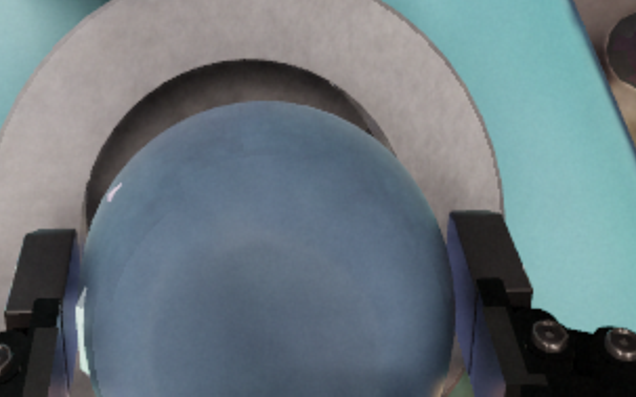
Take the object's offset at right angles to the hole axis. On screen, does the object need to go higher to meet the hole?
Yes
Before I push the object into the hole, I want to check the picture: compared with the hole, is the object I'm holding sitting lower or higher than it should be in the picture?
lower
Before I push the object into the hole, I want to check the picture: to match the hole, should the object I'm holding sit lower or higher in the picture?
higher
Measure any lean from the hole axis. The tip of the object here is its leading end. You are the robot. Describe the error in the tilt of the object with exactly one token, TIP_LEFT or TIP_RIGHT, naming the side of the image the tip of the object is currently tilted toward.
TIP_RIGHT
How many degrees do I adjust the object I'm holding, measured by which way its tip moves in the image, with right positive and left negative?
-4°
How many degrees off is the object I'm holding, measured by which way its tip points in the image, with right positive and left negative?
4°
